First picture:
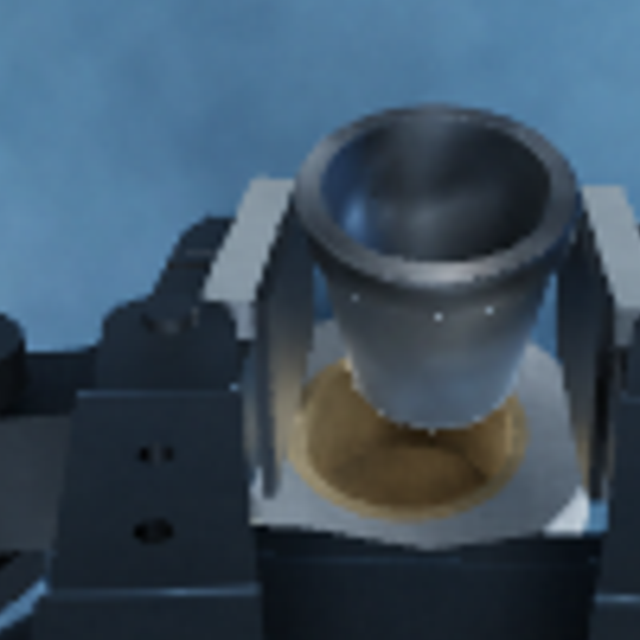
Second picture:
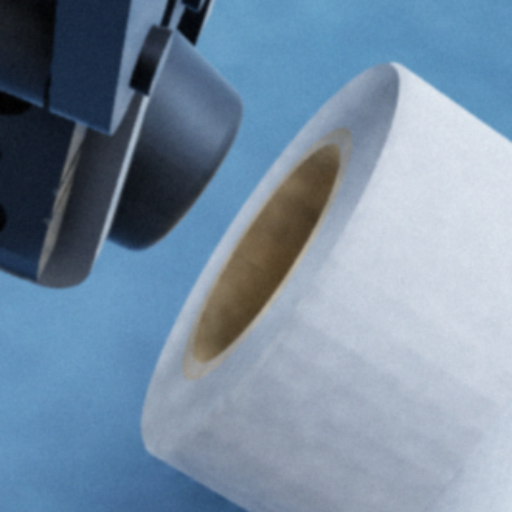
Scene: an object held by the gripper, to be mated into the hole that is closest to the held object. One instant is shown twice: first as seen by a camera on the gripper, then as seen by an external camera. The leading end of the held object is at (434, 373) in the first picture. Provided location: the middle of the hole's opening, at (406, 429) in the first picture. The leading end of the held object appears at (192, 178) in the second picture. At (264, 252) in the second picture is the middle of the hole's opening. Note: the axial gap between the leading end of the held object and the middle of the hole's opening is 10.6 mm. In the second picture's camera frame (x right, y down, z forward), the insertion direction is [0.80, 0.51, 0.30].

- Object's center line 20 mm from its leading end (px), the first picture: (436, 258)
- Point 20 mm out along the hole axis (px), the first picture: (406, 318)
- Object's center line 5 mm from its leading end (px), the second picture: (154, 151)
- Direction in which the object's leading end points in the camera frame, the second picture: [0.78, 0.53, 0.33]
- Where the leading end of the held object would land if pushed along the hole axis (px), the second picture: (273, 230)
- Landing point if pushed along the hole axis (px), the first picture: (433, 429)
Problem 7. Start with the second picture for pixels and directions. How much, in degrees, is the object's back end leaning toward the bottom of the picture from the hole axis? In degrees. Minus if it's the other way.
-2
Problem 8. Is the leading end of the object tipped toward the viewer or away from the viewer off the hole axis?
Away
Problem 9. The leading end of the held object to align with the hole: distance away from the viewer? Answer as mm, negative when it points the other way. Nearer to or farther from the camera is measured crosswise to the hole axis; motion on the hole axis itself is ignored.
-3
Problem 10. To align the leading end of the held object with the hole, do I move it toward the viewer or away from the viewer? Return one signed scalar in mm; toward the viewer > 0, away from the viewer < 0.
3
